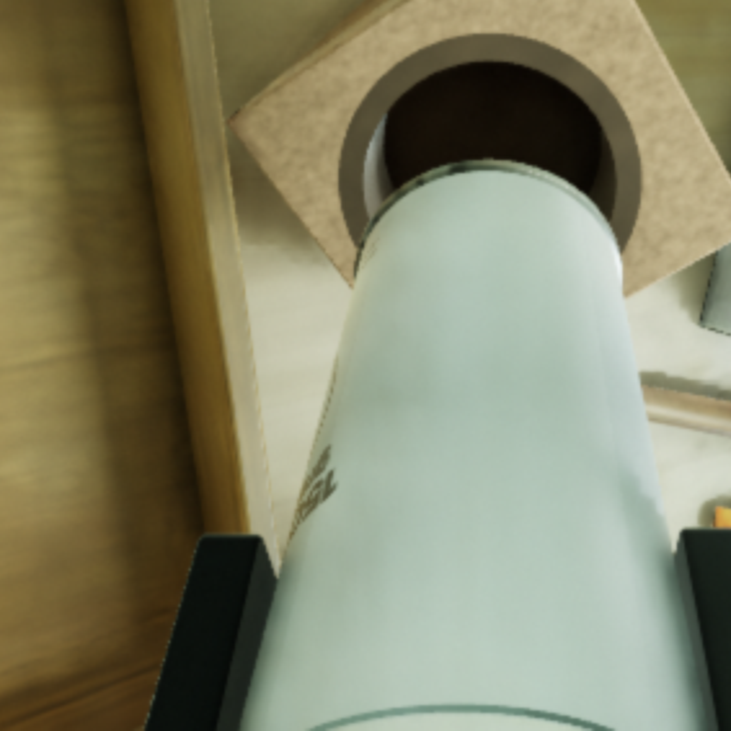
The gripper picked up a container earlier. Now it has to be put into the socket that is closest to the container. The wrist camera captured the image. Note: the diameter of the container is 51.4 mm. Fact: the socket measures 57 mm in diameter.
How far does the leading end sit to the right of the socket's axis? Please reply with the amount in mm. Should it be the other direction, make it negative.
1
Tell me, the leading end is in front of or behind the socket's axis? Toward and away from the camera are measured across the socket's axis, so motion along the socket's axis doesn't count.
Behind
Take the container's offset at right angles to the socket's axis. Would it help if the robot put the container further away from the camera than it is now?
No
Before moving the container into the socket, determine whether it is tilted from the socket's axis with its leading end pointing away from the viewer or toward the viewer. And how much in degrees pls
Toward, 9°
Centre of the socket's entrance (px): (489,190)
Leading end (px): (488,281)
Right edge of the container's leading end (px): (621,288)
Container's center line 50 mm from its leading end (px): (482,461)
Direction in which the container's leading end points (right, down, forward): [0.02, -0.56, 0.83]
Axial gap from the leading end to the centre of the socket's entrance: 36 mm
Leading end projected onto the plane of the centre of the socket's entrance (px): (491,220)
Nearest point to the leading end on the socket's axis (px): (486,247)
